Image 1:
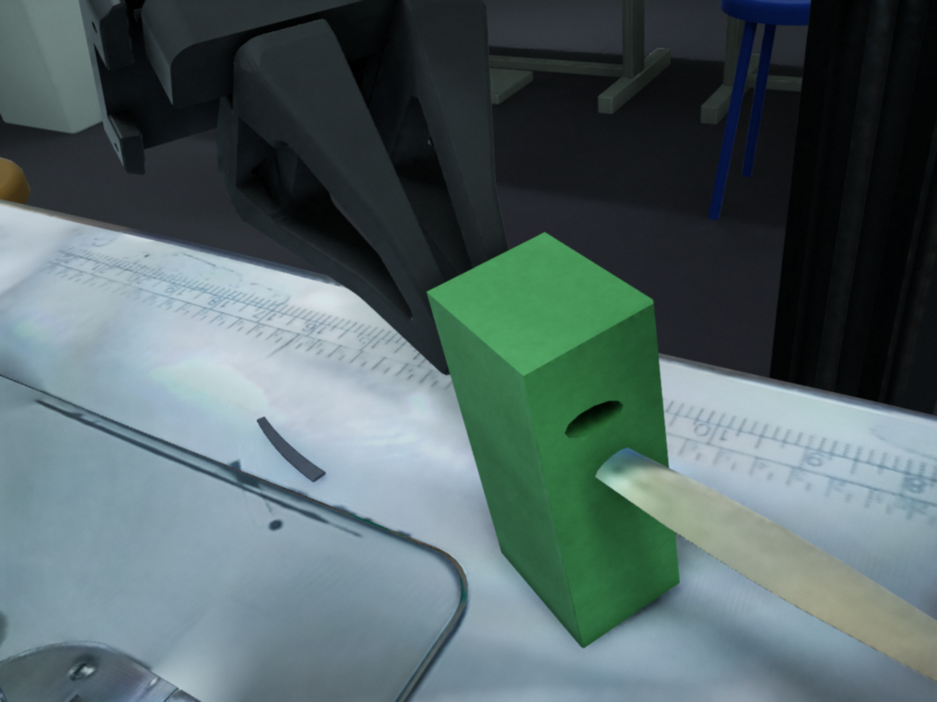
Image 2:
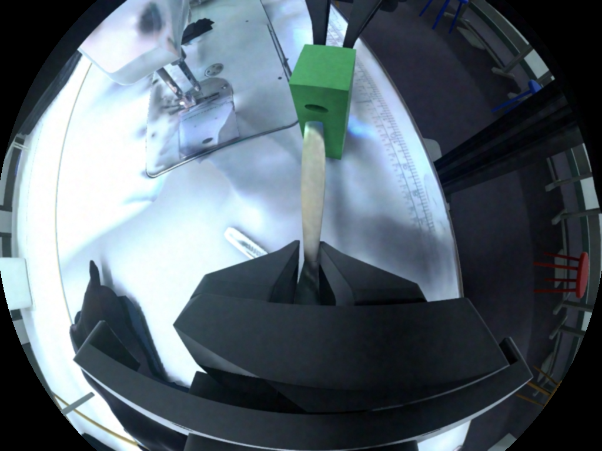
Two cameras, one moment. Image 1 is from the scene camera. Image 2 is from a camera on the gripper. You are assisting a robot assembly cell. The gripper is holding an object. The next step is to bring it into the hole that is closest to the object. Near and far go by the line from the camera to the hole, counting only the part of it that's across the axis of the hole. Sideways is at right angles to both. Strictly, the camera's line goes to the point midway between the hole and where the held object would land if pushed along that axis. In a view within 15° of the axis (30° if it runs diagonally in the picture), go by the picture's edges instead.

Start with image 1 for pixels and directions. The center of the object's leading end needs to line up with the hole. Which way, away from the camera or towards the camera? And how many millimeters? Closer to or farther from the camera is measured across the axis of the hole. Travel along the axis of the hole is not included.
6.2 mm towards
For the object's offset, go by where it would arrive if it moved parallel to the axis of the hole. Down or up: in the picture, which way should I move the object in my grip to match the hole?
up
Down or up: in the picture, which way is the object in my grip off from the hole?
down
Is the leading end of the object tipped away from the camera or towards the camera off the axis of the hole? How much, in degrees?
7° towards
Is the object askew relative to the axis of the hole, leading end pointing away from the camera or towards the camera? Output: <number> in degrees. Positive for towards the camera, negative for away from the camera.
+7
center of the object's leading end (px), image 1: (612, 463)
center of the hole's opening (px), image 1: (594, 419)
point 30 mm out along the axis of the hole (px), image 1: (704, 511)
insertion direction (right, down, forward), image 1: [-0.50, -0.45, 0.74]
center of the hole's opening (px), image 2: (316, 108)
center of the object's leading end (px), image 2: (314, 122)
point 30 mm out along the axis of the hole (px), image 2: (303, 154)
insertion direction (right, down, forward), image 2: [0.24, -0.97, 0.07]
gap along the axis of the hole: 5.3 mm
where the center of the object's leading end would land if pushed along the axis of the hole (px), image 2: (316, 115)
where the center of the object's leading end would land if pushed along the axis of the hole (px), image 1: (595, 448)
